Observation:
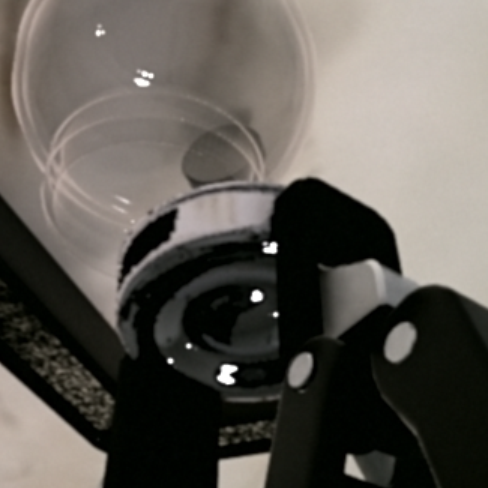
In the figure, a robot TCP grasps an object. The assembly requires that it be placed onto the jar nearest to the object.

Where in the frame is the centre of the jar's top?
(152, 218)

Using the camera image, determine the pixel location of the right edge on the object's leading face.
(372, 282)

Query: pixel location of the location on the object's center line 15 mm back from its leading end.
(246, 333)

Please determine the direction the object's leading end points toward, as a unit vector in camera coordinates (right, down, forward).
[-0.01, -0.70, 0.72]

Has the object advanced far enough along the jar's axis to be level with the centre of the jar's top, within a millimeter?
No

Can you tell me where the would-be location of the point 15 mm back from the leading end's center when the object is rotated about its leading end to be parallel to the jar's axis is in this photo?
(245, 336)

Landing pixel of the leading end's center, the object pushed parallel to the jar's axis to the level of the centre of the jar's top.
(246, 224)

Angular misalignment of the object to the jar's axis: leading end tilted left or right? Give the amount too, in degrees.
Left, 0.7°

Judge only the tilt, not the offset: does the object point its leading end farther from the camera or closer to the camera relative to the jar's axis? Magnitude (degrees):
Farther, 3.3°

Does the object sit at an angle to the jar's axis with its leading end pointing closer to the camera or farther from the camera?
Farther

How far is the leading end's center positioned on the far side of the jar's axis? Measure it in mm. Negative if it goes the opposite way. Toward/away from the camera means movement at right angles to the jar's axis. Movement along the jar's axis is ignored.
0.1

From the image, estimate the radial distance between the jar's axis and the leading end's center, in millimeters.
20.4 mm
